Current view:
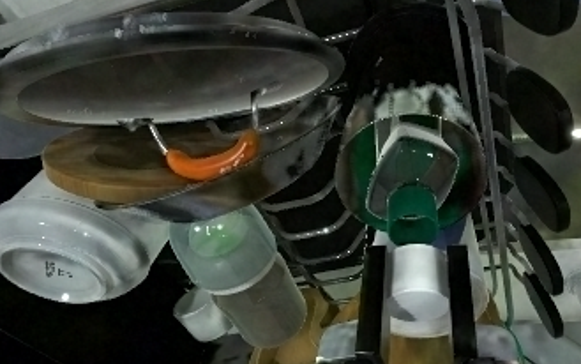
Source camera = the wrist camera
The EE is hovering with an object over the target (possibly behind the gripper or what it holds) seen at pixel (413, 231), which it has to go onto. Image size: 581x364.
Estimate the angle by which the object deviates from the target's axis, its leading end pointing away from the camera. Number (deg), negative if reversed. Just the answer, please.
-6

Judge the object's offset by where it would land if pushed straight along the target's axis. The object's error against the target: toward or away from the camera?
Away

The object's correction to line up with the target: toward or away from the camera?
Toward
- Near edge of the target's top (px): [412, 212]
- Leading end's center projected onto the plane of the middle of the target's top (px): [414, 236]
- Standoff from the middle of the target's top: 13.1 mm
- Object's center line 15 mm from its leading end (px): [416, 299]
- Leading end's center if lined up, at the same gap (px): [414, 257]
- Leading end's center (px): [415, 262]
